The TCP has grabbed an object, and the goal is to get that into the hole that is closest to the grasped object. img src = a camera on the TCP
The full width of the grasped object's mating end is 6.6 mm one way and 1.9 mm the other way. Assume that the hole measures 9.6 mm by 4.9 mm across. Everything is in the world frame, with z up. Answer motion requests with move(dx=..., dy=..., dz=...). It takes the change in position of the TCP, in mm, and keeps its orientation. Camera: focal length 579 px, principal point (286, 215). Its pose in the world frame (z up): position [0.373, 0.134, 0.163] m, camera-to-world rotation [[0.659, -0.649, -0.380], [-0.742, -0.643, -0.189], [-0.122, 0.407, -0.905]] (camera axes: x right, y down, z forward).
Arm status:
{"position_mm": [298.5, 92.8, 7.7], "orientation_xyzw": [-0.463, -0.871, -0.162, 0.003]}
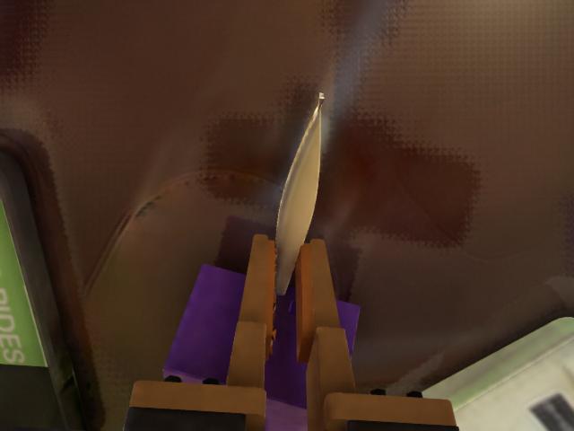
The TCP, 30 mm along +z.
move(dx=0.0, dy=0.0, dz=30.0)
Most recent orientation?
[-0.463, -0.871, -0.162, 0.003]
